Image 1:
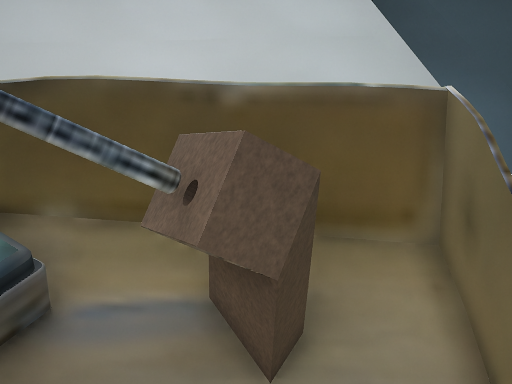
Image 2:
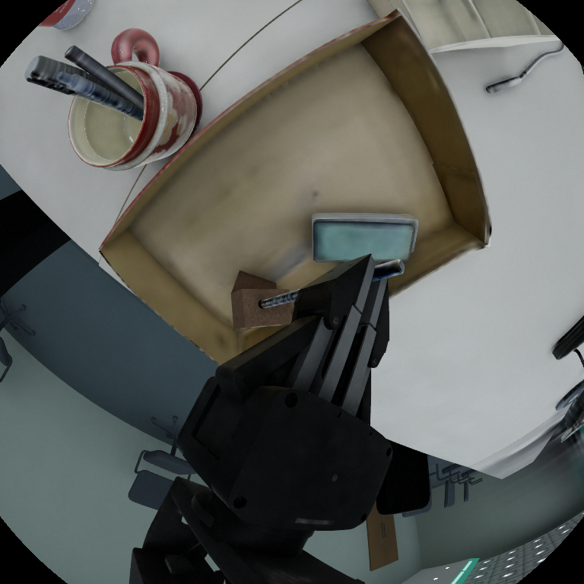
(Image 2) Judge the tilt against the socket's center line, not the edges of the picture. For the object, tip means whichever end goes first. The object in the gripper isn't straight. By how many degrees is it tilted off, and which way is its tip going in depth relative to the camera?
4°, tip toward the camera

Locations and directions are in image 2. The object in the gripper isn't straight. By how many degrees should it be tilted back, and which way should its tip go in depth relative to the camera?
4°, tip away from the camera

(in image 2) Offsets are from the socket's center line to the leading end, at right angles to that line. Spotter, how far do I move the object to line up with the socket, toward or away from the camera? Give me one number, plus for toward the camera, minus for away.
-1.7 mm

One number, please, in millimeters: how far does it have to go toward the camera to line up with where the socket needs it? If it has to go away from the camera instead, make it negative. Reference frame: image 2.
-1.7 mm

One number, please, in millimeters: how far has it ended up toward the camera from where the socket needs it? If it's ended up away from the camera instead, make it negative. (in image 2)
+1.7 mm
